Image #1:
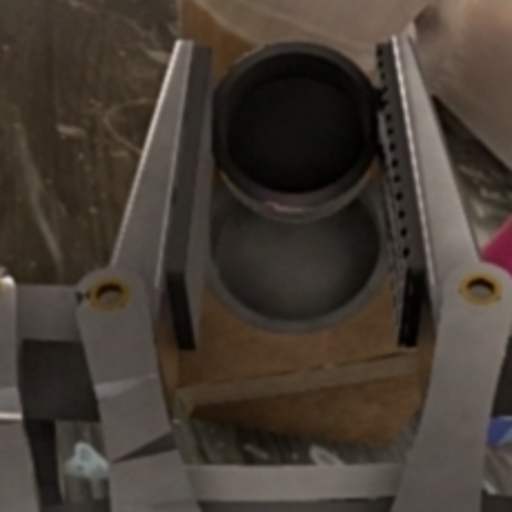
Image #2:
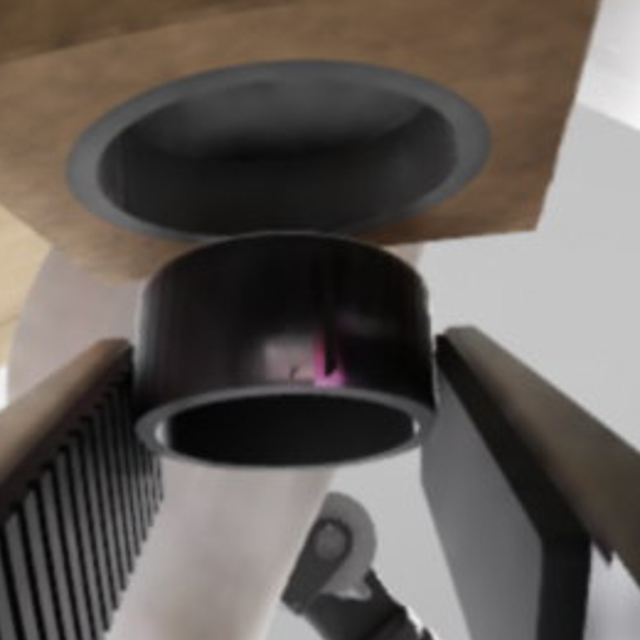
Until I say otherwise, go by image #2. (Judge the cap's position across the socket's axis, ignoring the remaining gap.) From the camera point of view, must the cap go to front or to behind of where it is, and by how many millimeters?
To front, 19 mm
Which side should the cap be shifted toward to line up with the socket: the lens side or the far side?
the lens side
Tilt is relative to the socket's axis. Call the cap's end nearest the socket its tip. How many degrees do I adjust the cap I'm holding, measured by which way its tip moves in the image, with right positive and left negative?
-3°
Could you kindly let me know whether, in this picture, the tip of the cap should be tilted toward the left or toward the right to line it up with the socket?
The tip should be tilted toward the left.
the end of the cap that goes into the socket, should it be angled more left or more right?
left
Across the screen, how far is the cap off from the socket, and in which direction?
1 mm to the left
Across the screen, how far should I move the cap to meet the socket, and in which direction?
1 mm to the right
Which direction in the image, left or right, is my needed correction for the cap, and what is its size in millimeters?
Right, 1 mm
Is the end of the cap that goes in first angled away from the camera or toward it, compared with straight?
away
